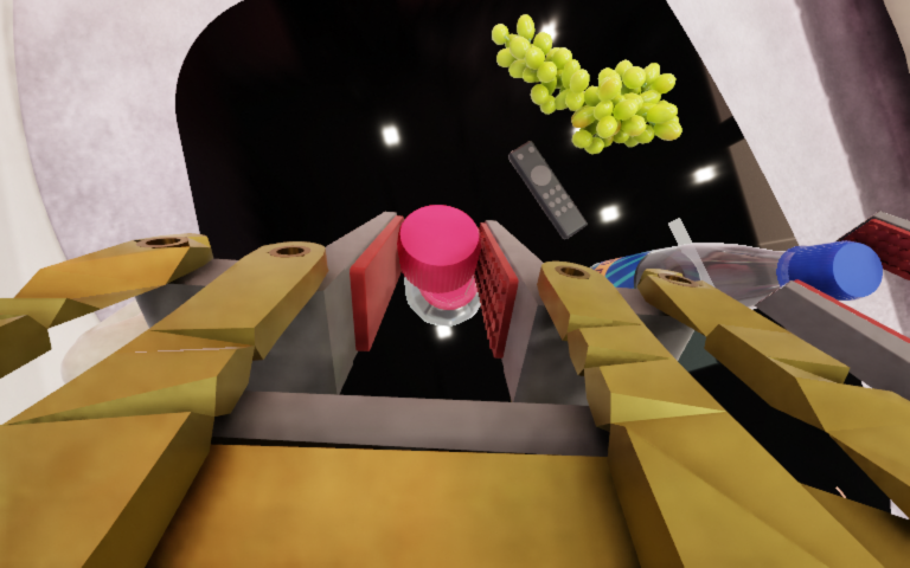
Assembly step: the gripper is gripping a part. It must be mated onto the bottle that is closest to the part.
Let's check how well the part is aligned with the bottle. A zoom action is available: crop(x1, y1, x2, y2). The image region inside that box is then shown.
crop(360, 180, 510, 330)
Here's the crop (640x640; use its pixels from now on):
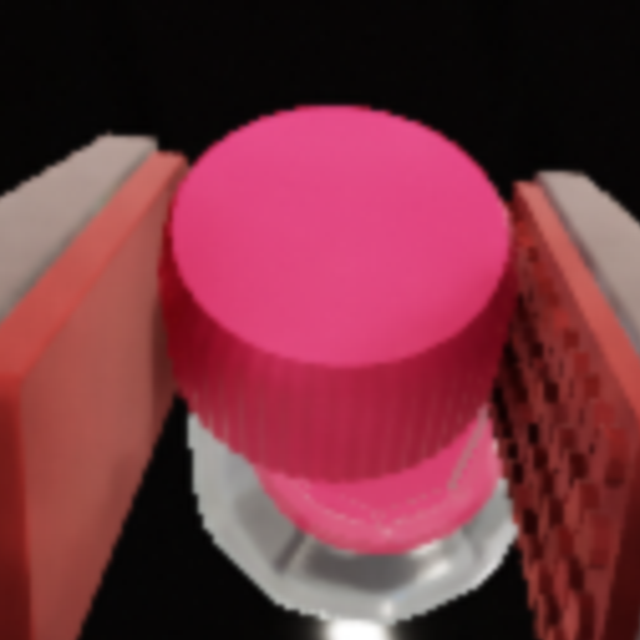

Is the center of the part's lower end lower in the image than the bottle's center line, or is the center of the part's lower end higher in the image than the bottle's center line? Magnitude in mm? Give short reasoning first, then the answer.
Bottom at [335, 339], bottle at [385, 408]
Gap along the axis ≈ 13.6 mm
Pushed straight on, it lands at [336, 358]
Its miss has a component of 49.3 px up in the image
Scale that way ≈ 9.46 px/mm
Offset = 49.3 / 9.46 = 5.2 mm
Answer: higher, 5.2 mm

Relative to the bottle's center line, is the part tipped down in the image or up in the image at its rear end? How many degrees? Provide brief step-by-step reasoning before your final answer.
Bottom at [335, 339]
10 mm back along its center line: [339, 273]
If it were straight, that would be at [335, 322]
The difference has a component of 52.0 px up in the image
At about 11.62 px/mm, that's 52.0 / 11.62 = 4.5 mm
Its rear end leans asin(4.5 / 10) = 27° that way, so its bottom points down in the image
Answer: up, 27°

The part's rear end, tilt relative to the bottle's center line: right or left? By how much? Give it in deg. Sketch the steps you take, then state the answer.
Bottom at [335, 339]
10 mm back along its center line: [339, 273]
If it were straight, that would be at [335, 322]
The difference has a component of 3.5 px right
At about 11.84 px/mm, that's 3.5 / 11.84 = 0.3 mm
Its rear end leans asin(0.3 / 10) = 2° that way, so its bottom points left
Answer: right, 2°

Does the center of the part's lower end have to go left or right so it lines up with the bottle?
right

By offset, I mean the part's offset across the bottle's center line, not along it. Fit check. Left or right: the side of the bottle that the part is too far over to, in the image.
Left
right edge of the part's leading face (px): [498, 344]
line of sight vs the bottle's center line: 5°
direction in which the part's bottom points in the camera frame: [-0.08, 0.50, 0.86]
